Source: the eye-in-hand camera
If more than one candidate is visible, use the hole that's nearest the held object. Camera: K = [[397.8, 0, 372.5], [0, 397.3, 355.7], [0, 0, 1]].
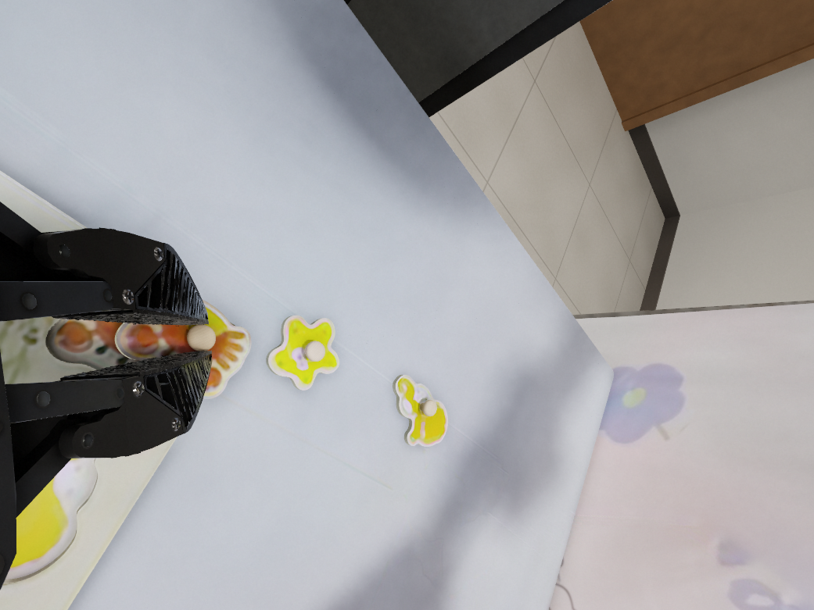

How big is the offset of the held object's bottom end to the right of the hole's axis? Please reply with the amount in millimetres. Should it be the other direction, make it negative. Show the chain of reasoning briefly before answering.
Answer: Leading end at (188,340), hole at (130,341)
Gap along the axis ≈ 12.0 mm
Pushed straight in, it lands at (183,340)
Its miss has a component of 53.2 px to the right
Scale that way ≈ 2.21 px/mm
Offset = 53.2 / 2.21 = 24.1 mm
So: +24.1

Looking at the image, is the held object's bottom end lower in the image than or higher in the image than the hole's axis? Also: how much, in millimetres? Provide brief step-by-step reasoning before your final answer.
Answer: Leading end at (188,340), hole at (130,341)
Gap along the axis ≈ 12.0 mm
Pushed straight in, it lands at (183,340)
Its miss has a component of 0.8 px toward the top of the picture
Scale that way ≈ 1.96 px/mm
Offset = 0.8 / 1.96 = 0.4 mm
So: 0.4 mm higher

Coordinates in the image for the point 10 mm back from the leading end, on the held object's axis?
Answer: (195,340)

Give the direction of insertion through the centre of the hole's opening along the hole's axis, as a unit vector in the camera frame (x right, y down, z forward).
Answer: [-0.60, -0.02, 0.80]

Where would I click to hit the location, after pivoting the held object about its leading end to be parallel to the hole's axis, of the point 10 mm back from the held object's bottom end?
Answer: (193,340)
